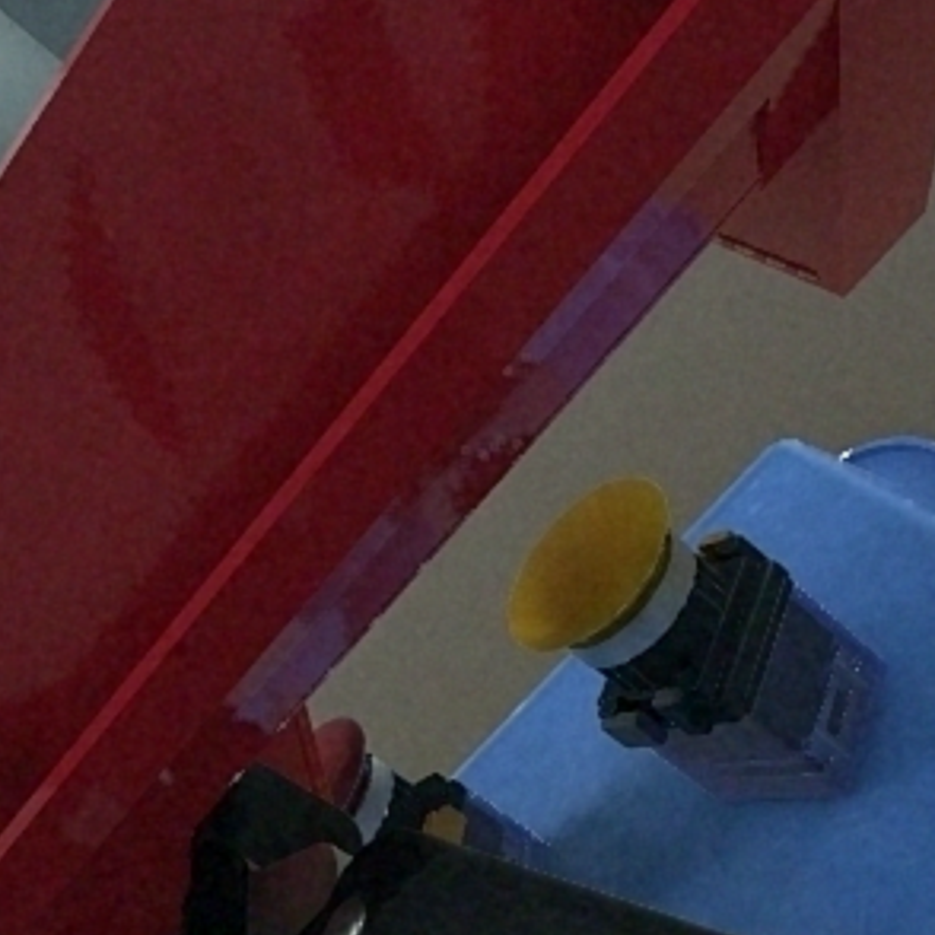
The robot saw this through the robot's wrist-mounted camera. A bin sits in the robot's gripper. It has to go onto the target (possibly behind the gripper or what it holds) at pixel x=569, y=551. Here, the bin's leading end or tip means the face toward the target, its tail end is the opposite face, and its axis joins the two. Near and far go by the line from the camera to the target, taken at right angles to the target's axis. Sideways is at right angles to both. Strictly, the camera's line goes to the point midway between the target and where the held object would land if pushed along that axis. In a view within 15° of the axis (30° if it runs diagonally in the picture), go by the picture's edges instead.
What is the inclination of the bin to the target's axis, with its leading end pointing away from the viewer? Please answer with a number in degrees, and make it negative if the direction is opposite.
13

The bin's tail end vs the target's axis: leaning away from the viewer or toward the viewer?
toward

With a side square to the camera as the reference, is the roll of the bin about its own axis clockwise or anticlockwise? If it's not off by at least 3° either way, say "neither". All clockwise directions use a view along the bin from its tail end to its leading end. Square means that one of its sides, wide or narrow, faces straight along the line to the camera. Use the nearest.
clockwise

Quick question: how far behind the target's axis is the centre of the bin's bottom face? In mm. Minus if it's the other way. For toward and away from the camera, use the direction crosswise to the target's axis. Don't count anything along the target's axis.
-0.1

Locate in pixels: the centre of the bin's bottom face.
(418, 393)

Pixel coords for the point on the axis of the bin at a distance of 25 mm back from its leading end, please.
(311, 310)

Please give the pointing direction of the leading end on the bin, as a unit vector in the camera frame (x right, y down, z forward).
[0.74, 0.47, 0.47]

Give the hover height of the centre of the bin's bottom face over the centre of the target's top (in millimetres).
42.2

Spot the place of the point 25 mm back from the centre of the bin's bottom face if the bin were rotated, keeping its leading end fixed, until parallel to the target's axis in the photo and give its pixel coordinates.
(308, 303)

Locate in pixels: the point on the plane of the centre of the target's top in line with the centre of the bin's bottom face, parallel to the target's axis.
(586, 531)
